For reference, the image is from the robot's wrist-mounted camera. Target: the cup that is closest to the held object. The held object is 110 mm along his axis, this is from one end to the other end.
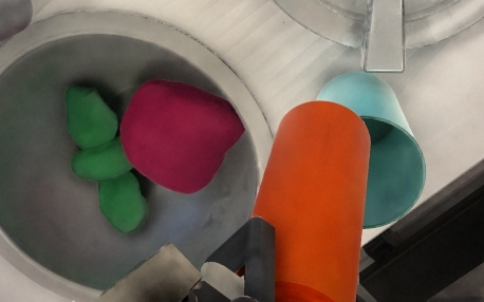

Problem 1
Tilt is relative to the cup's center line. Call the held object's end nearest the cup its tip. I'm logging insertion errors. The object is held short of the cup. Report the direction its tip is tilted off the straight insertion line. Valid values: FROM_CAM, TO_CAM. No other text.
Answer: TO_CAM
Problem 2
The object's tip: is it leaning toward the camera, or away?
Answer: toward
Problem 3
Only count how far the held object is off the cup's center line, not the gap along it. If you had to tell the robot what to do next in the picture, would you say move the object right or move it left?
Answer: I'd say move it right.
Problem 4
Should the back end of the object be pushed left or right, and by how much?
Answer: Right, 7°
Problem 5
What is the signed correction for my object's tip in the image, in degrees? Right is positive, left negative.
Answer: -7°
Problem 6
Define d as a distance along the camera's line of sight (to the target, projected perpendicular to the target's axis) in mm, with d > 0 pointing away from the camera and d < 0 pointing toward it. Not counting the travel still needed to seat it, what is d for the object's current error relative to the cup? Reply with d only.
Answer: -18.2
